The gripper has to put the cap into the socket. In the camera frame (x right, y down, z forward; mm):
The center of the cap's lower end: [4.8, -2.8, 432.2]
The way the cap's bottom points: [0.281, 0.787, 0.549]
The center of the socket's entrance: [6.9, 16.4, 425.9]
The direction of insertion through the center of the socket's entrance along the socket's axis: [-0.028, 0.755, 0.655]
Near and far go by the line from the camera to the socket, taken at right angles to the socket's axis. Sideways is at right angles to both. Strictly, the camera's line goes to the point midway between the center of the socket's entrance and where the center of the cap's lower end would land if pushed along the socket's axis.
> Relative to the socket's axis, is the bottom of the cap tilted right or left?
Right
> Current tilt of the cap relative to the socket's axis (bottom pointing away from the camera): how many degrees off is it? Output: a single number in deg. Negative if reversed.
-5
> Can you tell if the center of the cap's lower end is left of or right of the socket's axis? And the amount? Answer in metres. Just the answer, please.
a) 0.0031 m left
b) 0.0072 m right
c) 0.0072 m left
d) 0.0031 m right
a
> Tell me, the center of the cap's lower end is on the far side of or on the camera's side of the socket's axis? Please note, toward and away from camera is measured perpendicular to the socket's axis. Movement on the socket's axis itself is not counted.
Far side
